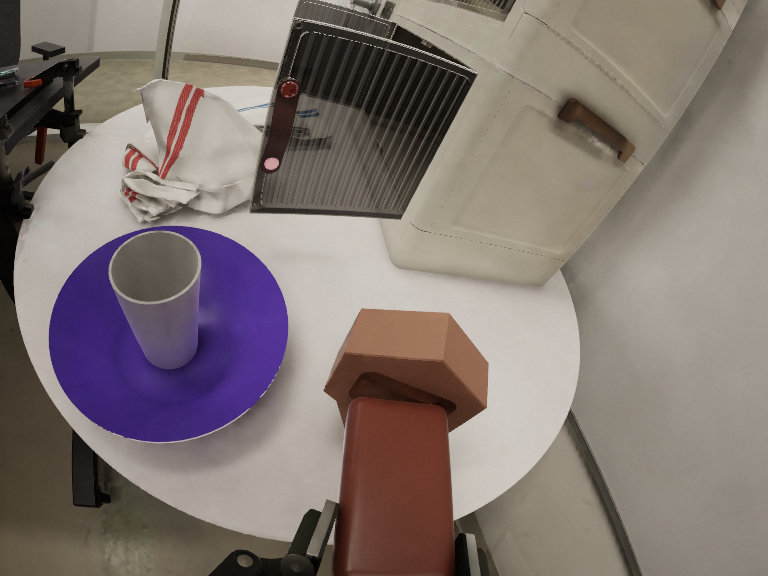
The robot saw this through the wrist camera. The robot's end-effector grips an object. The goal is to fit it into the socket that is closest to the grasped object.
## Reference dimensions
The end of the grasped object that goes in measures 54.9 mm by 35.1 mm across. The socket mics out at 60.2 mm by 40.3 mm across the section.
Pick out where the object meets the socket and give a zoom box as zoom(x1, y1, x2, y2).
zoom(240, 216, 600, 576)
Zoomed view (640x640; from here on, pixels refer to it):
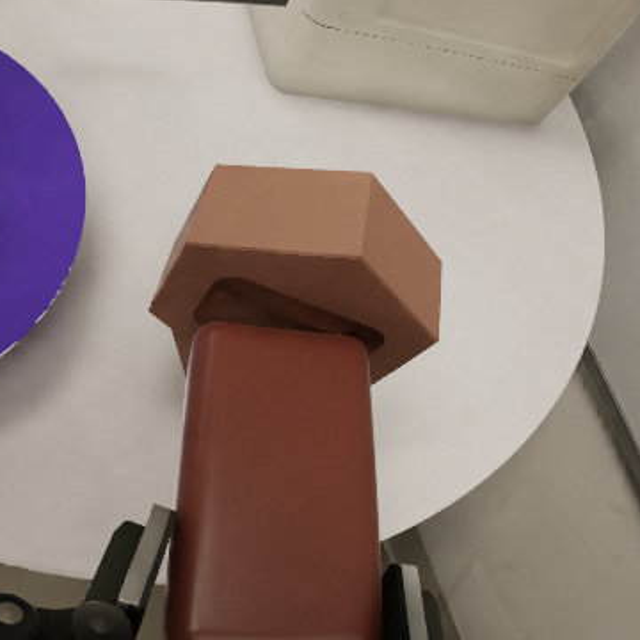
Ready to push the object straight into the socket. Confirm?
Not yet. Swing the object's back end 10° left, pivoting on its leading end. Turn it 12° clockwise, as seen from its back end. Move the object 2 mm right. Then slide it straight in.
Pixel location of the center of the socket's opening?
(286, 330)
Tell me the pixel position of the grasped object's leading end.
(276, 346)
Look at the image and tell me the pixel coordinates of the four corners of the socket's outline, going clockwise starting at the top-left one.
(223, 269), (395, 336), (337, 378), (186, 321)
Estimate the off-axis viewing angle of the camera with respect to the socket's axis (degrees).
61°
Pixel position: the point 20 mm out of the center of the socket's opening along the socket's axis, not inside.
(274, 383)
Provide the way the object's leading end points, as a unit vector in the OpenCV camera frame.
[0.04, -0.66, 0.75]
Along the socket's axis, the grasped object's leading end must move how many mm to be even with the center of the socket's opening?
8 mm
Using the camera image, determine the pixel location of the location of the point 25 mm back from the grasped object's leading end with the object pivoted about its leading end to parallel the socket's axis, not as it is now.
(259, 415)
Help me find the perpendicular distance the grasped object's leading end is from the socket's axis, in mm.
3 mm
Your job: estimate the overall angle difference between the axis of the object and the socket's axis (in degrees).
10°
